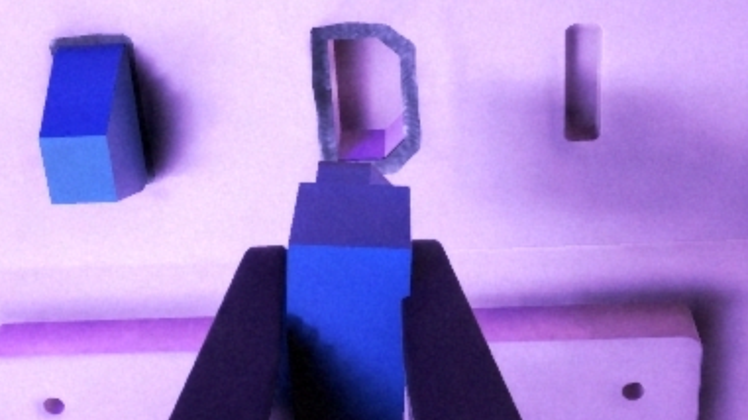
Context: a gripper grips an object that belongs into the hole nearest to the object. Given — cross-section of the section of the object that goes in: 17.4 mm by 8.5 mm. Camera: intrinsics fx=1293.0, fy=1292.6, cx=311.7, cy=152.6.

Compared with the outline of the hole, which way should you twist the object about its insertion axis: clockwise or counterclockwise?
Twist it counterclockwise.
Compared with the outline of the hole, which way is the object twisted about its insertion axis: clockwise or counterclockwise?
It's twisted clockwise.
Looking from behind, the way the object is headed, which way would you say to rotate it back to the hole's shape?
Counterclockwise.
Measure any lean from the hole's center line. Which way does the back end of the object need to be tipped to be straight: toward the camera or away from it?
The back end needs to be tipped away from the camera.
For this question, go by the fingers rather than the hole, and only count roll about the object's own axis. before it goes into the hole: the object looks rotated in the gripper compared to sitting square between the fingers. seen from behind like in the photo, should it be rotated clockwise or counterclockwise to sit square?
counterclockwise
